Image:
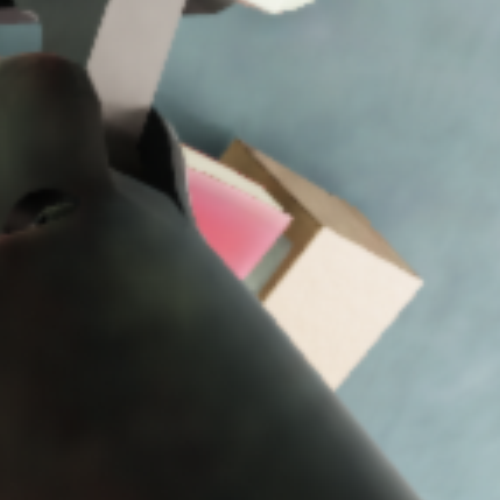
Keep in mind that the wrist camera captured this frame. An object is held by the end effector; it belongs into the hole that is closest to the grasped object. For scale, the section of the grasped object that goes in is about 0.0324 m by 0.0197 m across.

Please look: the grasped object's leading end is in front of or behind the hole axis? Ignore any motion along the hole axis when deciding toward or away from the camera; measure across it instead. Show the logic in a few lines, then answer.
Leading end at (245, 241), hole at (236, 273)
Gap along the axis ≈ 9.8 mm
Pushed straight in, it lands at (265, 250)
Its miss has a component of 17.1 px toward the viewer
Scale that way ≈ 2.12 px/mm
Offset = 17.1 / 2.12 = 8.1 mm
Final answer: In front
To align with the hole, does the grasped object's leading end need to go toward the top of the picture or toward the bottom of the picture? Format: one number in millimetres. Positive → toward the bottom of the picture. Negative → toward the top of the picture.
10.7
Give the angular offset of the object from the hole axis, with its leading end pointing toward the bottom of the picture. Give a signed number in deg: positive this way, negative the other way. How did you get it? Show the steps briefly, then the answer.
Leading end at (245, 241)
10 mm back along its center line: (225, 231)
If it were straight, that would be at (224, 230)
The difference has a component of 0.3 px toward the bottom of the picture
At about 3.25 px/mm, that's 0.3 / 3.25 = 0.1 mm
Its rear end leans asin(0.1 / 10) = 1° that way, so its leading end points toward the top of the picture
Final answer: -1
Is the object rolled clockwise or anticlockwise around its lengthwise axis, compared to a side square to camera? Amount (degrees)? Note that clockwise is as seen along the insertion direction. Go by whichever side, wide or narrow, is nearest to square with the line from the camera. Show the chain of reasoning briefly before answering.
Across its leading end, its midline runs from (214, 279) to (277, 201)
Square to the camera, that would run from (224, 287) to (267, 194)
So it's rolled about 19° clockwise
Final answer: Clockwise, 19°
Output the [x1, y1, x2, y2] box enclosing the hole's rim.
[192, 215, 284, 333]
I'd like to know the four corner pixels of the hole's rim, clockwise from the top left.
(252, 215), (284, 251), (220, 333), (192, 293)
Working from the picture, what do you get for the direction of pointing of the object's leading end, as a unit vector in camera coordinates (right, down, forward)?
[0.60, 0.27, 0.75]
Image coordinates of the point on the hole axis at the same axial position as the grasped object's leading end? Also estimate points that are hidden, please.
(216, 264)
